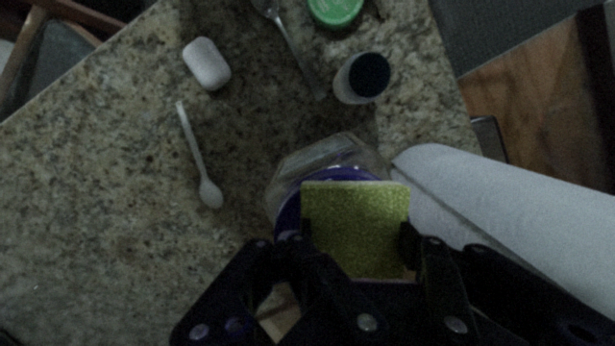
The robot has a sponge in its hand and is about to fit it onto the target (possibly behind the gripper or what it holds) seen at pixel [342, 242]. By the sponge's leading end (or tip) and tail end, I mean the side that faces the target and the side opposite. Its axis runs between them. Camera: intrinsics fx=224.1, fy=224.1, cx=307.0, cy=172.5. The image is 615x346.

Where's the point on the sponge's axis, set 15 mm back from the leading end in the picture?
(349, 264)

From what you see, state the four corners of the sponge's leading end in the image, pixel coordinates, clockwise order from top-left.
(301, 180), (398, 180), (386, 316), (301, 315)

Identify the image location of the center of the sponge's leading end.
(346, 252)

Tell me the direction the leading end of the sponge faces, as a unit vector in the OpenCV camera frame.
[0.01, -0.20, 0.98]

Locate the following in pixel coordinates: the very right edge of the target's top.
(411, 227)

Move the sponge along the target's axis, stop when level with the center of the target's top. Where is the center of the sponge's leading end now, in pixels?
(344, 243)

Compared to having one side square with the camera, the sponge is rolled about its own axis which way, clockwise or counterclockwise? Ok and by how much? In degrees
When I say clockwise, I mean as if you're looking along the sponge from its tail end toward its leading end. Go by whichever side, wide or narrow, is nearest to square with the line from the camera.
16° clockwise

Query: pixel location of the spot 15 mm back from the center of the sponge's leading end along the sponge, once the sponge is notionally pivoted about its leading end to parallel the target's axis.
(349, 266)

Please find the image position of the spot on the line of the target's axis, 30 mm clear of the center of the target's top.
(348, 267)

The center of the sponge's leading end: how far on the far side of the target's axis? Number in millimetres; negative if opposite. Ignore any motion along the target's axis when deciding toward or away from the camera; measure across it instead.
+0.9

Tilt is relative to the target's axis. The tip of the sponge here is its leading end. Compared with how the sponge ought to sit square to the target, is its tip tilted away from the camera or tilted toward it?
Away from the camera

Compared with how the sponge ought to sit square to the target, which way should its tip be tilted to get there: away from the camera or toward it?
Toward it
